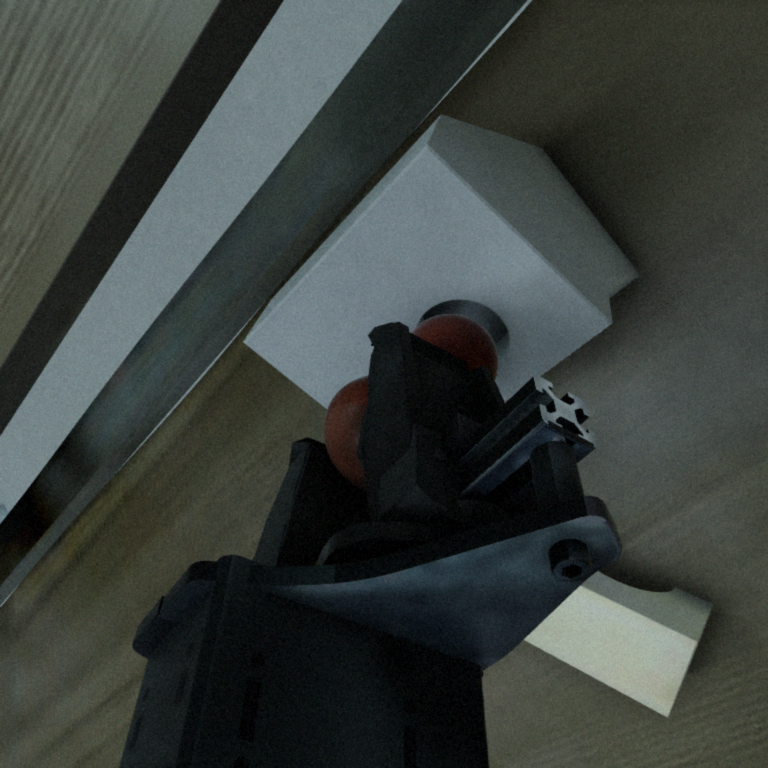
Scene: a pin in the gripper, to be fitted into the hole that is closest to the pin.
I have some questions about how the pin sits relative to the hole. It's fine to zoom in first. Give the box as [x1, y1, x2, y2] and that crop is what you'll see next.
[330, 220, 530, 420]
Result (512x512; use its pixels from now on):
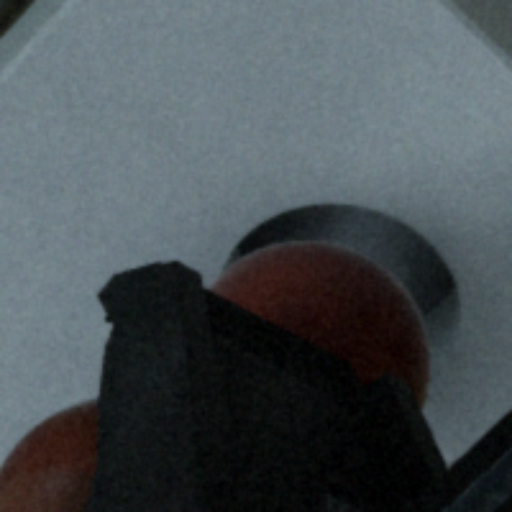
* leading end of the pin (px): (331, 335)
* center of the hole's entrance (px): (336, 313)
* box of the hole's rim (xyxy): [215, 203, 461, 415]
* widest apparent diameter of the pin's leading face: 210 px
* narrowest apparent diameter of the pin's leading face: 179 px
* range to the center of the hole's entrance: 20.4 cm
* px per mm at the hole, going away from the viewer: 7.9
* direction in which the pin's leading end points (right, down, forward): [0.43, -0.43, 0.79]
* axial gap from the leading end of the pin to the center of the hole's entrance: 4 mm
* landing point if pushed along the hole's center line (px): (335, 314)
